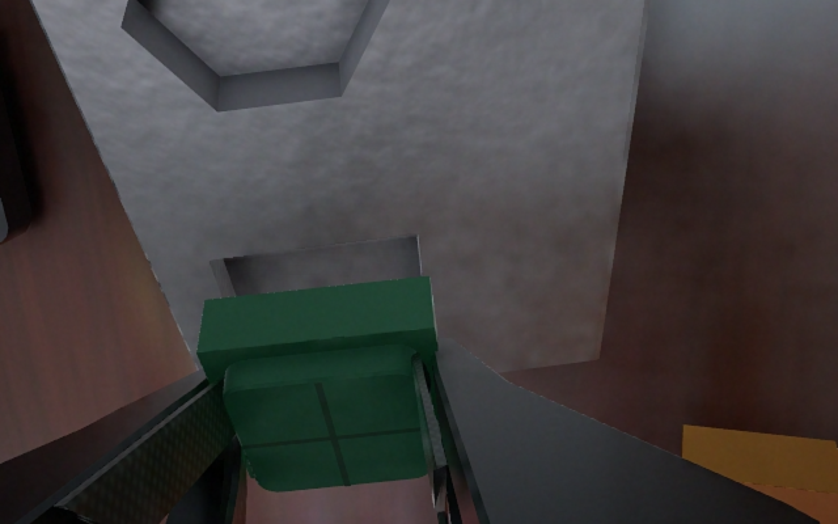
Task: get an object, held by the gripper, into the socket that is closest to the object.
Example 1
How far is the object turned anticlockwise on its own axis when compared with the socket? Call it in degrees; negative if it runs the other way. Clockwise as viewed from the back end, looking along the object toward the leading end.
1

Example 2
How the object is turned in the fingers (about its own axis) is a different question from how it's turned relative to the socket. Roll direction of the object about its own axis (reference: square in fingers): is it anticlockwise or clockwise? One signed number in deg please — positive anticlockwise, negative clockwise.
0

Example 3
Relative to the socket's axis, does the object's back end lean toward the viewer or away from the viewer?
Toward

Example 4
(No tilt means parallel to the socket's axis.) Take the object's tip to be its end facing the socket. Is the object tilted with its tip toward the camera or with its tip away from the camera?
It's tilted 3° with its tip away from the camera.

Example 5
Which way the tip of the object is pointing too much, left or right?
It points too much to the right.

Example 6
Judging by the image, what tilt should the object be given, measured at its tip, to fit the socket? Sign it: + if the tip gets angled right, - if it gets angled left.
-3°

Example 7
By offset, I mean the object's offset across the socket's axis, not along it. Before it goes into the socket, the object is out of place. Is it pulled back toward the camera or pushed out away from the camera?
Pulled back

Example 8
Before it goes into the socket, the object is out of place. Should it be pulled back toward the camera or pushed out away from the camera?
Pushed out

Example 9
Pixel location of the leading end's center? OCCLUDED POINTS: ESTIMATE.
[334, 358]

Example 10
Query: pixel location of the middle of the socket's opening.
[328, 312]

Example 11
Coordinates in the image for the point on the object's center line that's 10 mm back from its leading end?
[334, 413]

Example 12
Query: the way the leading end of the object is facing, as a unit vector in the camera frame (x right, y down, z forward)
[-0.06, -0.71, 0.71]

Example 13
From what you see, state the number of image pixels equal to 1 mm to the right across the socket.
5.4

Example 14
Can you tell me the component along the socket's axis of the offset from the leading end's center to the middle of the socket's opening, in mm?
24.9 mm

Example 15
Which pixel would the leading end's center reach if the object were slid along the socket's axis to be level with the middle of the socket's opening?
[328, 237]

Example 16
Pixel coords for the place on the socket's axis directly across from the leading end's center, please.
[334, 429]
